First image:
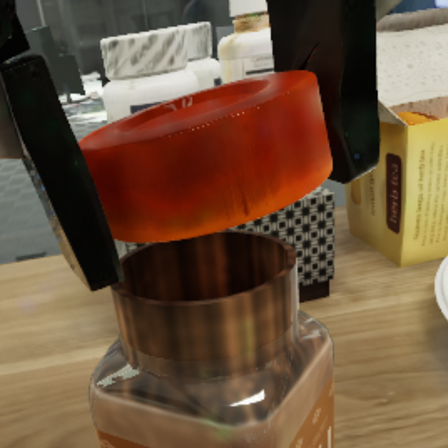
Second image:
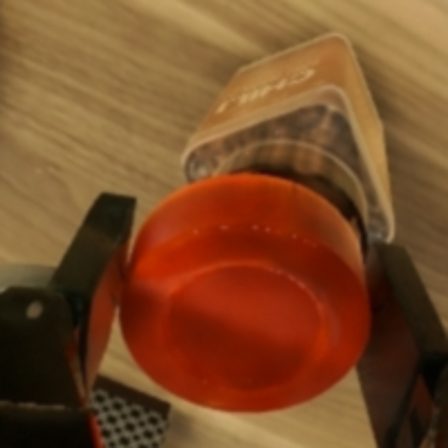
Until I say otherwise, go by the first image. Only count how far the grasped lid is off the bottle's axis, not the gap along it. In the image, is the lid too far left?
No
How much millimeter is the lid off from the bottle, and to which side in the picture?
3.9 mm to the right
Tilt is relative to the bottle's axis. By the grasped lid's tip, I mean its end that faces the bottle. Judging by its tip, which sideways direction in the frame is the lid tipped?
Right
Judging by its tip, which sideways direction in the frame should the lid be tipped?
Left
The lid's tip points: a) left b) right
b
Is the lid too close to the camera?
No.
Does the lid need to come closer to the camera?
Yes.
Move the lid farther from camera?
No
